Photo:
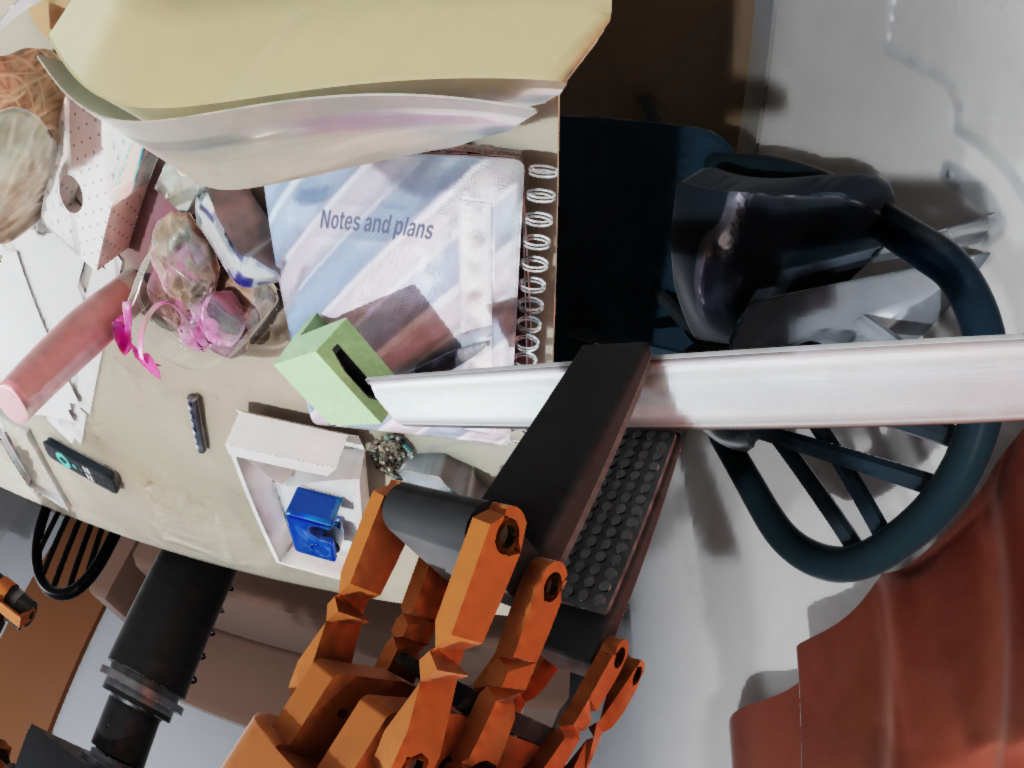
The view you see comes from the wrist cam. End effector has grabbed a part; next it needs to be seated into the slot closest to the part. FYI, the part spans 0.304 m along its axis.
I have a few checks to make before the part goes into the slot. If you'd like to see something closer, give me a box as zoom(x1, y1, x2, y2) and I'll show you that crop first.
zoom(240, 230, 610, 600)
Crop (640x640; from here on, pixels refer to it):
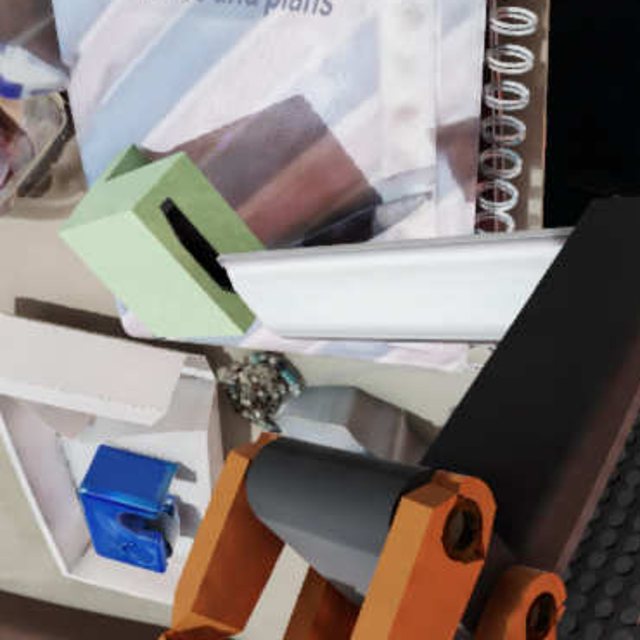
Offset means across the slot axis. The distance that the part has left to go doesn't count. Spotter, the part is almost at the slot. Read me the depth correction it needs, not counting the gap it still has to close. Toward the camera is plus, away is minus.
-6 mm
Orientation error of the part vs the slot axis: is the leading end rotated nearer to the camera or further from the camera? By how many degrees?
5 degrees nearer
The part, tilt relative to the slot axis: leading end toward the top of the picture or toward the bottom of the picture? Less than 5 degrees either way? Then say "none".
none
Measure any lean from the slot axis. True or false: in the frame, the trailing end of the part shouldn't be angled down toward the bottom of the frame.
True
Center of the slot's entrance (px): (204, 254)
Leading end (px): (250, 301)
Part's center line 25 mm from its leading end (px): (316, 300)
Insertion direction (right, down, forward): [-0.74, 0.08, 0.67]
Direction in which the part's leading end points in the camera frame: [-0.80, 0.04, 0.59]
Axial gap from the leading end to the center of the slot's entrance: 30 mm
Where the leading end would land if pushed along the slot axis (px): (193, 306)
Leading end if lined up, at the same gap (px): (262, 244)
